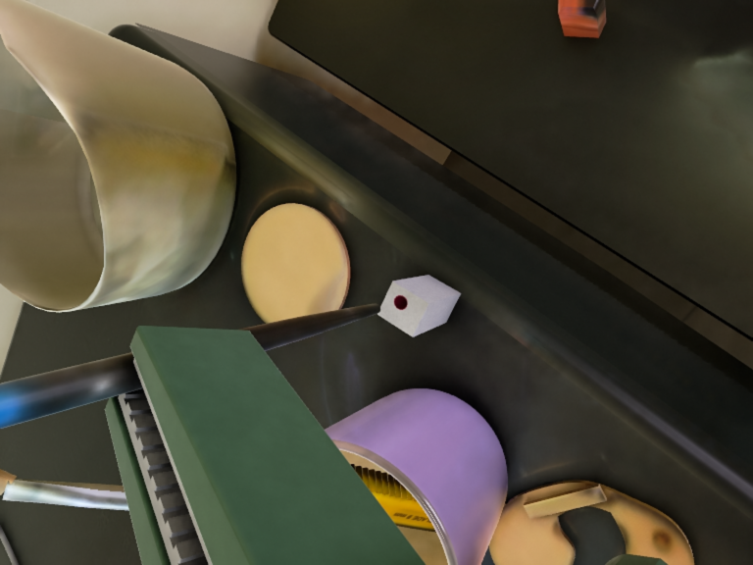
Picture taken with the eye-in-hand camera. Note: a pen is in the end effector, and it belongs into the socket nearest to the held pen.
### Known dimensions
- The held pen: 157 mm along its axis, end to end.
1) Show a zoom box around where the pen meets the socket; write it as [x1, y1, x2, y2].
[300, 250, 430, 380]
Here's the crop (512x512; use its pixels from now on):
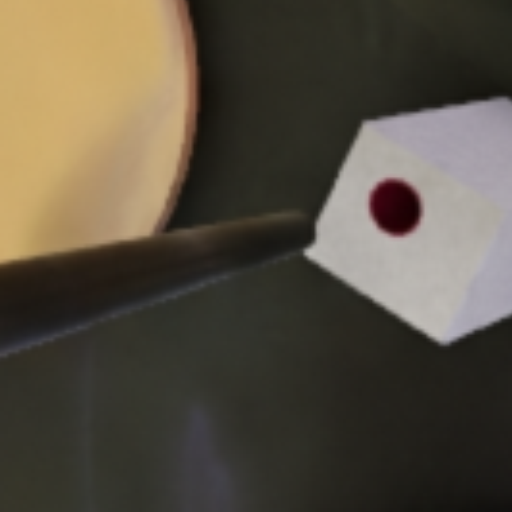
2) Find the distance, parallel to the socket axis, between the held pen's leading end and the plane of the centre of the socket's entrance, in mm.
33.6 mm
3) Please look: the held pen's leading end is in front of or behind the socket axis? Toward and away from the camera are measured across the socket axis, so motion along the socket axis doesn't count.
In front
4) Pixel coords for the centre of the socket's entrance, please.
(395,207)
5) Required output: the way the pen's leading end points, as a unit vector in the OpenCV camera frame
[0.47, -0.07, 0.88]
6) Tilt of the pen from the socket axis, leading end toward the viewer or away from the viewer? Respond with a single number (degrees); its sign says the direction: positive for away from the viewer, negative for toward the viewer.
+0.4
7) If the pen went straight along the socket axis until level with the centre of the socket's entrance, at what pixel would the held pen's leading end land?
(444,191)
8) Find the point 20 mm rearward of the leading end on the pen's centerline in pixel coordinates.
(193,258)
